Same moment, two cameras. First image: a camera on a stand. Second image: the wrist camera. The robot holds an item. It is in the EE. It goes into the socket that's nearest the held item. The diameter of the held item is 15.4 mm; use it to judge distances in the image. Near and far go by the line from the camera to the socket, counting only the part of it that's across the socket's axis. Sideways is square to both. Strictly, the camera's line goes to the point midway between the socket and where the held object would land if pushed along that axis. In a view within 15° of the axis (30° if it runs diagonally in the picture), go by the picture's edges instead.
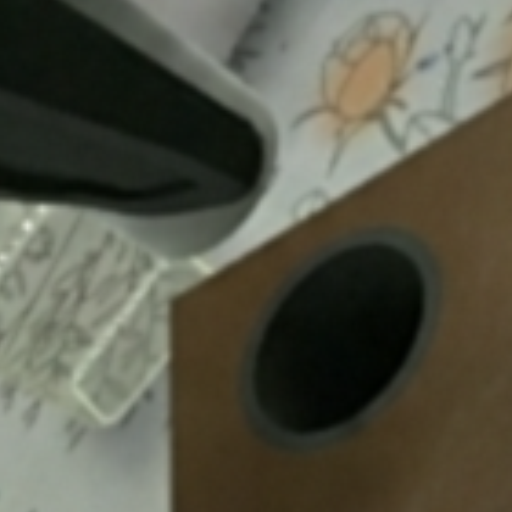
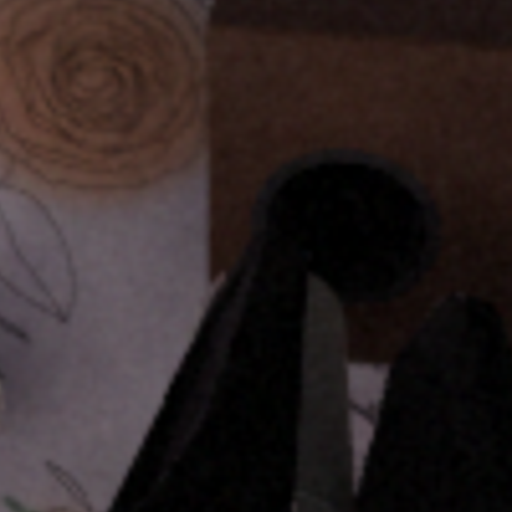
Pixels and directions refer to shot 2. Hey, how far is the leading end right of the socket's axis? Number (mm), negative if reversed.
-6.7

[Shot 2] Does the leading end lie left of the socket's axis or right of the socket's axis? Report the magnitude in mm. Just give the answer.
6.7 mm left
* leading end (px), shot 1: [208, 178]
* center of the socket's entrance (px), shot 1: [336, 336]
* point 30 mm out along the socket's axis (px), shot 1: [81, 141]
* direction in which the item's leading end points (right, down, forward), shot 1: [0.68, 0.42, 0.61]
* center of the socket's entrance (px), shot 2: [345, 229]
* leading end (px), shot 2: [268, 319]
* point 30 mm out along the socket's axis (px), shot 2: [321, 428]
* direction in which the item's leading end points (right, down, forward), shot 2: [-0.02, -0.39, 0.92]
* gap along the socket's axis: 15.8 mm
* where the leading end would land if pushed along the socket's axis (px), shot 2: [285, 223]
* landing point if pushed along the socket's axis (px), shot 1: [331, 275]
